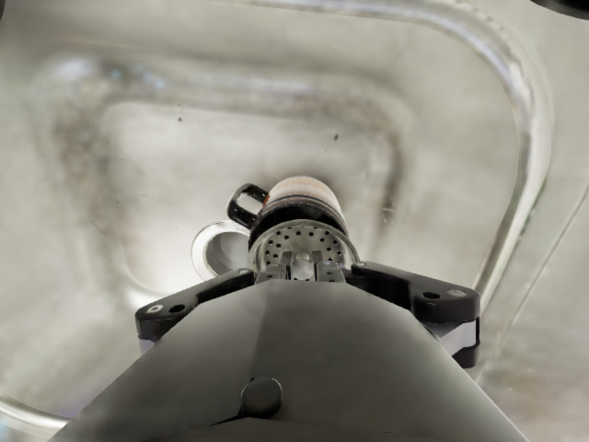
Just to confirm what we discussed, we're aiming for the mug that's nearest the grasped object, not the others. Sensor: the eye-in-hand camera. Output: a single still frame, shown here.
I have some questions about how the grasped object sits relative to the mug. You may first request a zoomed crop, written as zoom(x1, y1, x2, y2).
zoom(230, 160, 410, 340)
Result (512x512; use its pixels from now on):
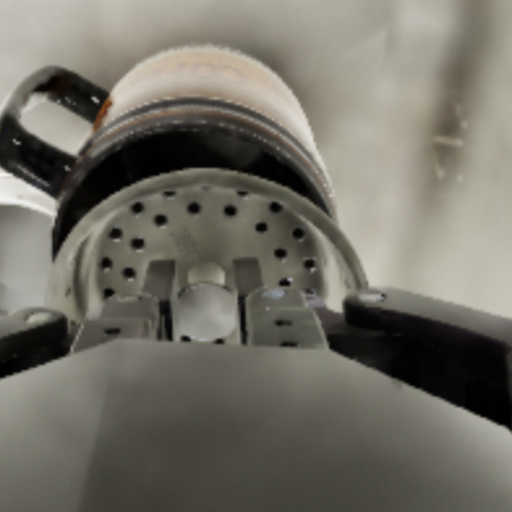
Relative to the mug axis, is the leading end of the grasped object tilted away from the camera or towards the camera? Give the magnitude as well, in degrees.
towards, 2°
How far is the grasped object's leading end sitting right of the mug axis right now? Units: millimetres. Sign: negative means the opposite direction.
+3.7
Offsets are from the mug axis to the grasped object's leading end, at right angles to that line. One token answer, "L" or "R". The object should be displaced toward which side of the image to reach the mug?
L
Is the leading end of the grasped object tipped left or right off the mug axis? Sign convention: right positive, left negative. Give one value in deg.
0
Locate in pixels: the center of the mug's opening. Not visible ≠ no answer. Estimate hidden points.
(194, 264)
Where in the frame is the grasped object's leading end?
(207, 277)
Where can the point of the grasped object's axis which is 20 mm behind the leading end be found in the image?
(206, 320)
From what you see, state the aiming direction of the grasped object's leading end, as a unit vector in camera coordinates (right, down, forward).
[0.05, -0.40, 0.92]
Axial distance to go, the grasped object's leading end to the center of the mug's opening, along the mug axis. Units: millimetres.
6.5 mm
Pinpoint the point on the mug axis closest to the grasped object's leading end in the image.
(193, 276)
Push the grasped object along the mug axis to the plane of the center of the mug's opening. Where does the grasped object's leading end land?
(207, 265)
